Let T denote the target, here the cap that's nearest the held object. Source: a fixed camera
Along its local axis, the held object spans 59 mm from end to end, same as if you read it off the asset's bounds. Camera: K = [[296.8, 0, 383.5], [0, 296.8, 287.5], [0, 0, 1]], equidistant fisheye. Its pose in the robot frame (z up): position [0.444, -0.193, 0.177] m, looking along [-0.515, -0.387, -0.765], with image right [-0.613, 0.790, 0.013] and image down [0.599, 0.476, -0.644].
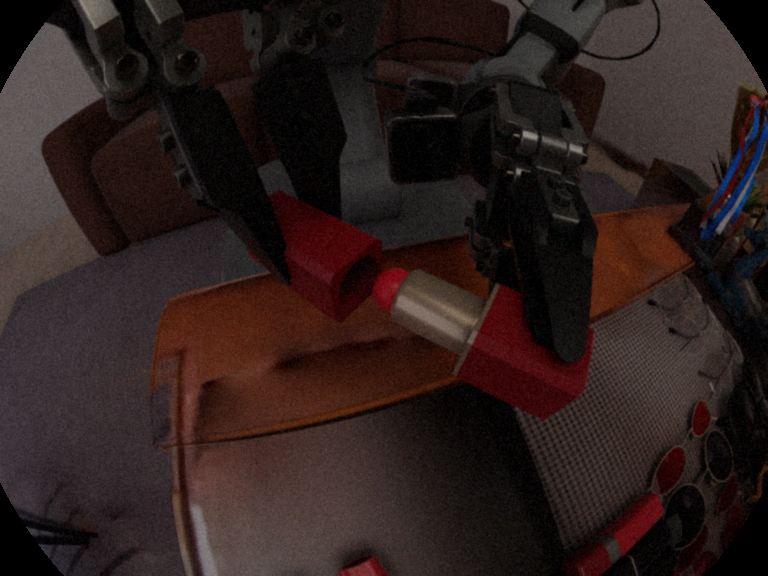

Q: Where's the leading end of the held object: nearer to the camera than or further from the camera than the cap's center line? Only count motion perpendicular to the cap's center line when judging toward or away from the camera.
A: further
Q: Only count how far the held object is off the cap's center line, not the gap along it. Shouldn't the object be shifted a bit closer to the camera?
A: Yes
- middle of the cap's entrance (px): (358, 282)
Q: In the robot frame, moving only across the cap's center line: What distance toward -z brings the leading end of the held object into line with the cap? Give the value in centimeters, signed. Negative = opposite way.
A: -0.03
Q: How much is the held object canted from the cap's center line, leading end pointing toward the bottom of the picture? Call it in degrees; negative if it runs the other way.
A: 5
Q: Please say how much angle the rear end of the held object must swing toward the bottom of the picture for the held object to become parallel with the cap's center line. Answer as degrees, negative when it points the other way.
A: 5
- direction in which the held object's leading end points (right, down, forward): [-0.84, -0.41, 0.35]
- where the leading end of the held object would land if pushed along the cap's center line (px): (367, 275)
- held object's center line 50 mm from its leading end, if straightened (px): (538, 378)
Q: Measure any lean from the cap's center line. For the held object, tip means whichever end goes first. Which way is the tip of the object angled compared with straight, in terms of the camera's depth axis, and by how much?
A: Toward the camera, 2°
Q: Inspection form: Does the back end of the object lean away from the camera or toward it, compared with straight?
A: The back end leans 2° away from the camera.
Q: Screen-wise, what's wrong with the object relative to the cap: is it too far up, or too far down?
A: It's too far up on the screen.
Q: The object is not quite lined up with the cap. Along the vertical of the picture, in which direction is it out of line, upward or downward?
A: Upward
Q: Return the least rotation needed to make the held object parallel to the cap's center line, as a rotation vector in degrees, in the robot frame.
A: [-1, 0, -5]
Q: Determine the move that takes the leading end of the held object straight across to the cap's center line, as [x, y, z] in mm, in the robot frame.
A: [3.6, 0.0, 0.3]
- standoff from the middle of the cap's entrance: 0.37 cm
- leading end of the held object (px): (377, 281)
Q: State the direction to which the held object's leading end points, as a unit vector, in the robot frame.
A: [0.09, -1.00, -0.01]
